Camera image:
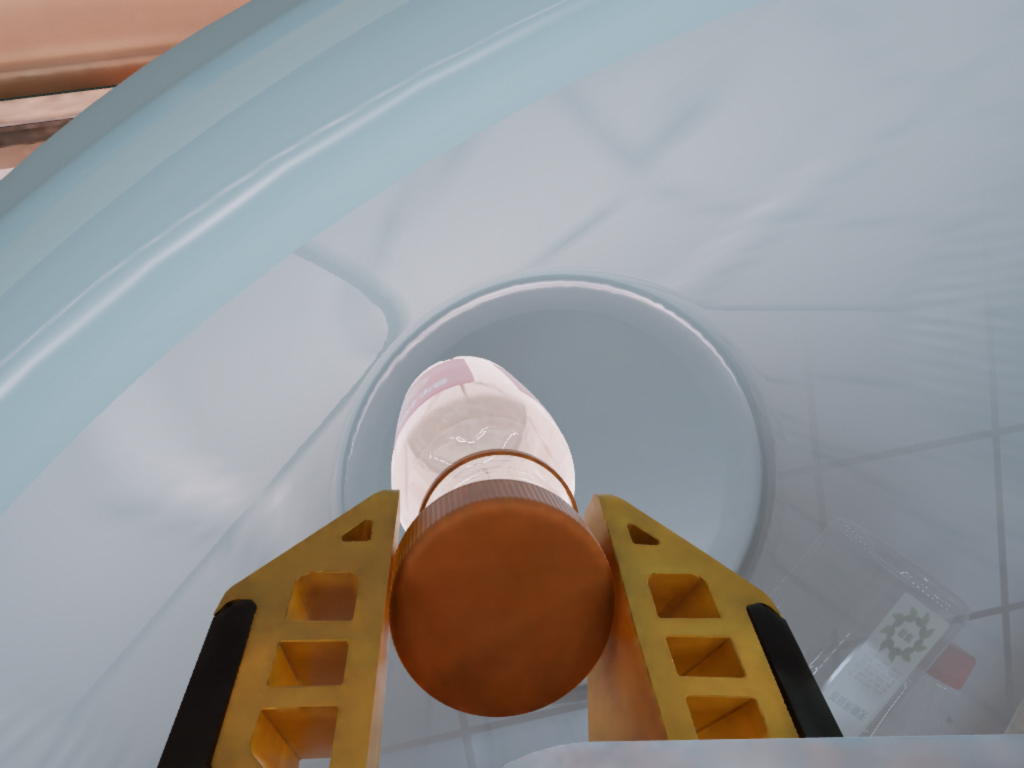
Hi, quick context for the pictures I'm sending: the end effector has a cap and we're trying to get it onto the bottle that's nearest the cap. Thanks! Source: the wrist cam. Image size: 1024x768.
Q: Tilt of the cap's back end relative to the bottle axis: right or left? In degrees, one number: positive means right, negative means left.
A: 0

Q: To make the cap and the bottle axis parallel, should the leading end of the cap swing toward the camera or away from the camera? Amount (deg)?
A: Toward, 1°

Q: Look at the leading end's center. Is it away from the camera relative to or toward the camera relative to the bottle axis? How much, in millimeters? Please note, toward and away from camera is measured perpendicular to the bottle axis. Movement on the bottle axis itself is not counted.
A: Toward, 4.4 mm

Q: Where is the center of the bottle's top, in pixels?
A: (505, 550)

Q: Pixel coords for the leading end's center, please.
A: (497, 581)

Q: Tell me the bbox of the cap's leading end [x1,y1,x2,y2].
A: [390, 478, 600, 681]

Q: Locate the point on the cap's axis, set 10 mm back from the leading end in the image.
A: (503, 603)

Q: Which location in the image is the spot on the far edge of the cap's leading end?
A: (523, 676)

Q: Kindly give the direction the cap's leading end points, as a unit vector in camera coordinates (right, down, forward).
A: [-0.13, -0.11, 0.99]

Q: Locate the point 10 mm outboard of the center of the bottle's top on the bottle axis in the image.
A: (510, 567)

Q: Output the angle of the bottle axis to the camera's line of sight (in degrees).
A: 22°

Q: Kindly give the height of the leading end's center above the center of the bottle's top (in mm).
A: 24.6 mm

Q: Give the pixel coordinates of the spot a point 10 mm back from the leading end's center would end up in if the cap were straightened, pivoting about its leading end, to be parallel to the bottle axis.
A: (503, 605)

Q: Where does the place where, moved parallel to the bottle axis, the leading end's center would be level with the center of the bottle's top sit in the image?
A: (486, 536)
